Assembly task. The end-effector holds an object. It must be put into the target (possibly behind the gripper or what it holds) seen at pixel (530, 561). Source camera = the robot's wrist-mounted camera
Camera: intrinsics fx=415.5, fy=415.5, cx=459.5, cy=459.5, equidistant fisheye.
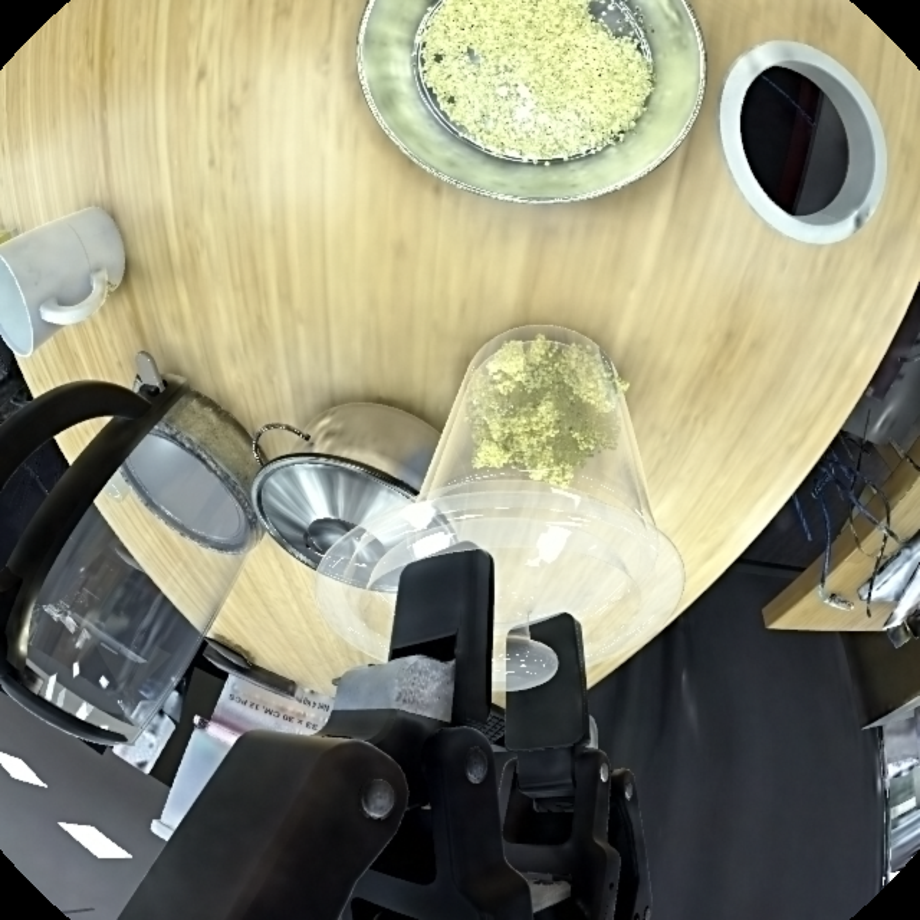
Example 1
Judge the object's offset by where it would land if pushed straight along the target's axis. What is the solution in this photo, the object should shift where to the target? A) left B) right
B
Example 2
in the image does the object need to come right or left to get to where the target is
right
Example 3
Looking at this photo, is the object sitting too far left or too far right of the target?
It's sitting too far left.
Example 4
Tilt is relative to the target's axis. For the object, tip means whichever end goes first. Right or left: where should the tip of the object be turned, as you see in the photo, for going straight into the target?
right
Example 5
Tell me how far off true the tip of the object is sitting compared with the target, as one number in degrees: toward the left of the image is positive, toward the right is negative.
9°
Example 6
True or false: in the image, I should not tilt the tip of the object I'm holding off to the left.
True
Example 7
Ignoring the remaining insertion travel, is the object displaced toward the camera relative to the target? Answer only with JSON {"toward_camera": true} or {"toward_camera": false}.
{"toward_camera": true}
